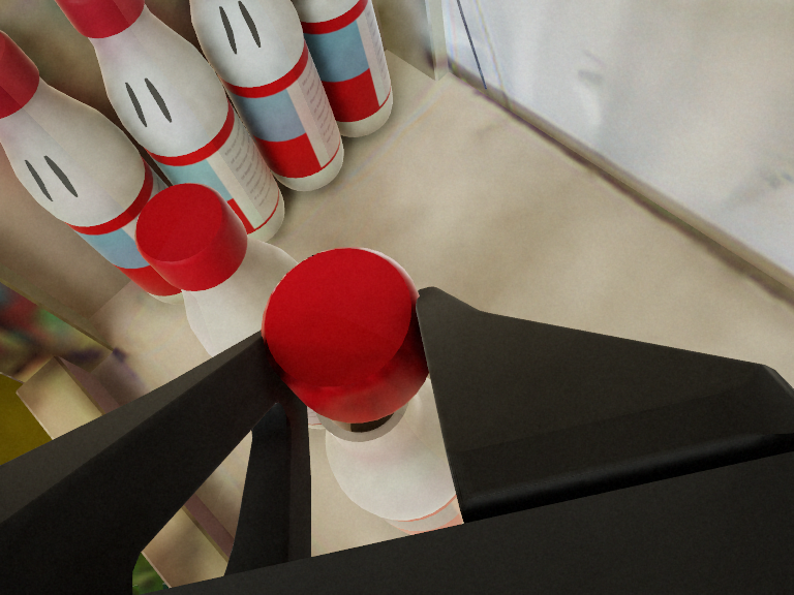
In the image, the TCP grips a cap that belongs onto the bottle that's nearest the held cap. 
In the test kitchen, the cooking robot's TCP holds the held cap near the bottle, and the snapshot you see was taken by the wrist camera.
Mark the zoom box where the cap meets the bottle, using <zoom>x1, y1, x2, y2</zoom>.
<zoom>220, 220, 520, 520</zoom>
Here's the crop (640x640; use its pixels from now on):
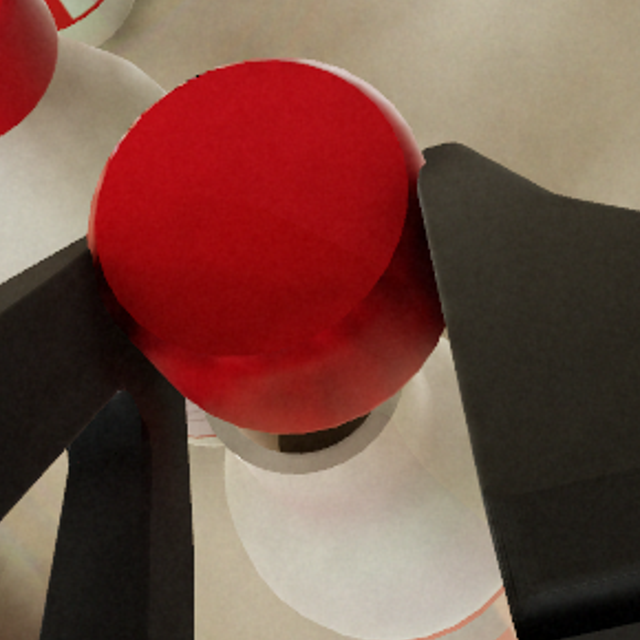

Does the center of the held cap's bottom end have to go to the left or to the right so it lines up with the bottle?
left
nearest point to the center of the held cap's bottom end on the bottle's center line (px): [217, 254]
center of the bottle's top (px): [300, 368]
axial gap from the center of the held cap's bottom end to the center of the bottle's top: 34 mm

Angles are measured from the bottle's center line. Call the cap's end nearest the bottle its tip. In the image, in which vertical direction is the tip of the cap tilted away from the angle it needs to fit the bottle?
Down

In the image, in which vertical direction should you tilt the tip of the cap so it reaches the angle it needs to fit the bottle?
Up
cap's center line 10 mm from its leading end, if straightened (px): [270, 230]
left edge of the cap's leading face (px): [142, 285]
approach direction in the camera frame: [0.15, 0.39, 0.91]
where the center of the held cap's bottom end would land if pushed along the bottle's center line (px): [364, 386]
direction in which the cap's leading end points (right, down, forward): [0.19, 0.42, 0.89]

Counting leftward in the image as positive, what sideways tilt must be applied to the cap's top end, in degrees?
-2°

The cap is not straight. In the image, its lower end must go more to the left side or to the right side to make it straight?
left

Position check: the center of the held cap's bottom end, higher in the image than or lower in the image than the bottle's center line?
lower
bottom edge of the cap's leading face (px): [292, 435]
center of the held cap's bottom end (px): [297, 275]
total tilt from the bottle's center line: 3°
